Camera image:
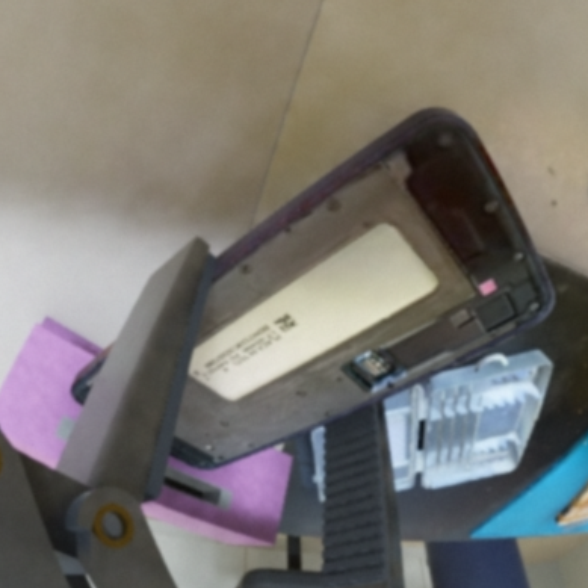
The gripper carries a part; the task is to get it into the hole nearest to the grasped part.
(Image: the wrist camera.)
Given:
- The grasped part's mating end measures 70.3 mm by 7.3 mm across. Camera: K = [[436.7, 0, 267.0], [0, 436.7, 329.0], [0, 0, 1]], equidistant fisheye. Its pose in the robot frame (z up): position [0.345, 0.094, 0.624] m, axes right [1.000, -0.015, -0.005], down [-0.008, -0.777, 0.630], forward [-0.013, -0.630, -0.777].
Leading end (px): (139, 431)
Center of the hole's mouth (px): (149, 468)
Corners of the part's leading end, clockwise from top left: (76, 385), (199, 456), (196, 471), (70, 400)
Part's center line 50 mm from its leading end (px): (223, 385)
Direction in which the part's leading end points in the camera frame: [-0.74, 0.45, 0.51]
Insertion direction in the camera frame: [-0.60, 0.37, 0.71]
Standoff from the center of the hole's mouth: 7.7 mm
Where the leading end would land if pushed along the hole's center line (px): (132, 435)
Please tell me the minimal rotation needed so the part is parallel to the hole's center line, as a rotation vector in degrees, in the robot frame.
[8, -10, 8]
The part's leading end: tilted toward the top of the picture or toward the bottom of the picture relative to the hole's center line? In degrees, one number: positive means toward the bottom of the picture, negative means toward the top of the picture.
3
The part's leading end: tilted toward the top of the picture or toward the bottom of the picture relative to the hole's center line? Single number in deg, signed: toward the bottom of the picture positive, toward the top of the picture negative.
3
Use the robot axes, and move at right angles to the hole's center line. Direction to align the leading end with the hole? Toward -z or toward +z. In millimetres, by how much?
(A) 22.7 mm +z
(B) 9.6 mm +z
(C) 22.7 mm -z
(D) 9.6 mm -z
B
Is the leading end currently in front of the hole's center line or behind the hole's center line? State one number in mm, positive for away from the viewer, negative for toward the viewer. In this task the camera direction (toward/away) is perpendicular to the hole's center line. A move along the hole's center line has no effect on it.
-1.8
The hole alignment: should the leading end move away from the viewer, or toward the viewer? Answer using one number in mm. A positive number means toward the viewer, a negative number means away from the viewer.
-1.8
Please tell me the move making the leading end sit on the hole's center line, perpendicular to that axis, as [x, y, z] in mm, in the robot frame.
[6.9, -10.1, 9.6]
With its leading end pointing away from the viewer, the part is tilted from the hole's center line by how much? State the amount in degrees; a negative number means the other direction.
-14
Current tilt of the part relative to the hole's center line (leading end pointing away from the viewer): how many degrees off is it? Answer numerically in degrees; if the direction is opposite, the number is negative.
-14
